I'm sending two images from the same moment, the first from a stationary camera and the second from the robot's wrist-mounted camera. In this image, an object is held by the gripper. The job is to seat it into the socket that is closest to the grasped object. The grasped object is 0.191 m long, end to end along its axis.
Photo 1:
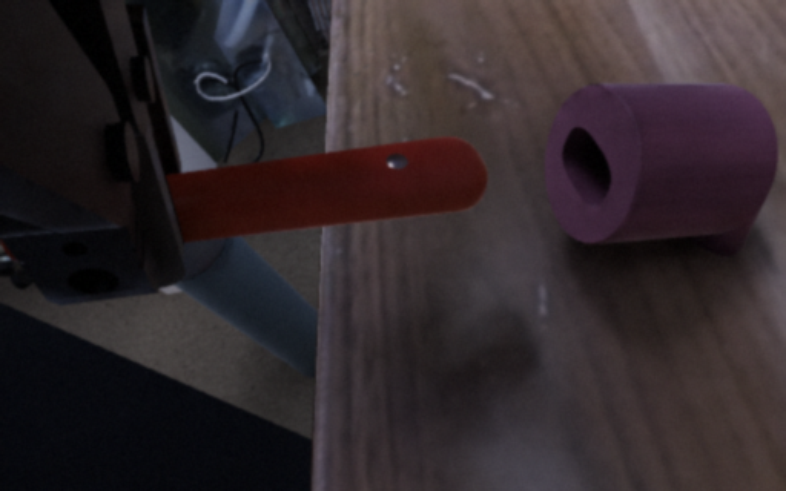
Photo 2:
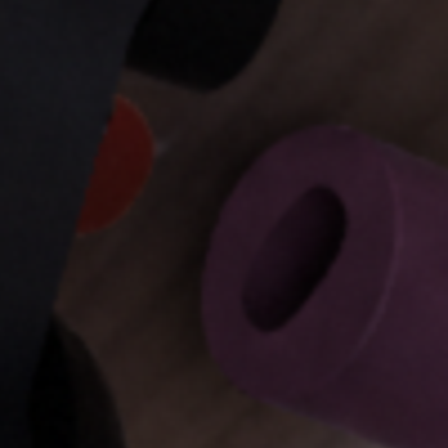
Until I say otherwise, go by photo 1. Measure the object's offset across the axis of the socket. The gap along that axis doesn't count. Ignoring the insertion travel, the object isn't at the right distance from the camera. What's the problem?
It's too far from the camera.
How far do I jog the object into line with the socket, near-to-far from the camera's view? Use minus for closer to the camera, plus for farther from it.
-1.6 mm
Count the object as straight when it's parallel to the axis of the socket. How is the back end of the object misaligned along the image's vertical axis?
Tilted down
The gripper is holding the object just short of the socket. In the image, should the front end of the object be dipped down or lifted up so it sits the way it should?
down
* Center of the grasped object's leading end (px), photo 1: [482, 169]
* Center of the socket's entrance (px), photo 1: [584, 166]
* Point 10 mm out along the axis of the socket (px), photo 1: [542, 168]
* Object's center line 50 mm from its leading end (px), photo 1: [232, 198]
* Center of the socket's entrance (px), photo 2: [293, 259]
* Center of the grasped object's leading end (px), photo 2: [136, 181]
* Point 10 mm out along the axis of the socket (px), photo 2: [224, 231]
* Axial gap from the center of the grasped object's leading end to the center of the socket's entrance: 23.0 mm
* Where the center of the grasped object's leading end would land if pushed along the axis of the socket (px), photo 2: [296, 245]
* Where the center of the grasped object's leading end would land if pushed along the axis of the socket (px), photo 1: [580, 165]
